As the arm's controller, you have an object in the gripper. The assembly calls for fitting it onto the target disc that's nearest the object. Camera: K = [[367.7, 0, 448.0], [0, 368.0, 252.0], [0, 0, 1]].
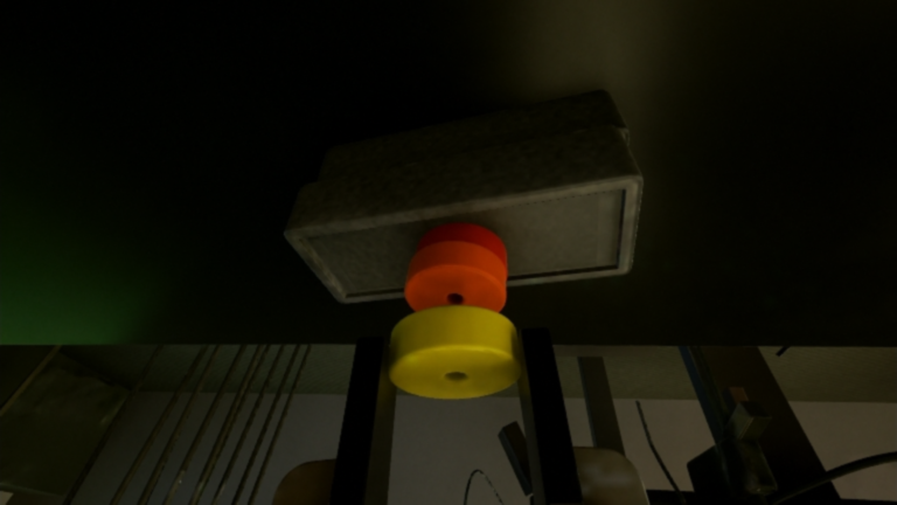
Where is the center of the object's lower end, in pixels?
[453, 336]

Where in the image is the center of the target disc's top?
[454, 299]

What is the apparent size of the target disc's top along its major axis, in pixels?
102 px

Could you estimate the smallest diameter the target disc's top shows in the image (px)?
59 px

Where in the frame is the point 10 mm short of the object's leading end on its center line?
[454, 371]

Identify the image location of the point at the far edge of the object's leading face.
[452, 361]

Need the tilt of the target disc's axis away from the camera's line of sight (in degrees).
55°

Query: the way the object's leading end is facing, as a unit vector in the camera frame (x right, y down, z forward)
[-0.02, -0.77, 0.64]

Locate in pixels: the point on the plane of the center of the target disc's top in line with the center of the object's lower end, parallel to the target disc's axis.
[457, 279]

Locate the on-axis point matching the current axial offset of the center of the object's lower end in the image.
[451, 355]

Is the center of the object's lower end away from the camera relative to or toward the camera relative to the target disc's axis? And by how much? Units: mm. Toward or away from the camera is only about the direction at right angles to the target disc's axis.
toward, 11.1 mm

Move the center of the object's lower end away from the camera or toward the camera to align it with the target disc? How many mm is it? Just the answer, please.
away, 11.1 mm

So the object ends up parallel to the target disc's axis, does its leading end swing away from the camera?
yes

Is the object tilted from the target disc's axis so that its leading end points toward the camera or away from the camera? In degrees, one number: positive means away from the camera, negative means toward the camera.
-2
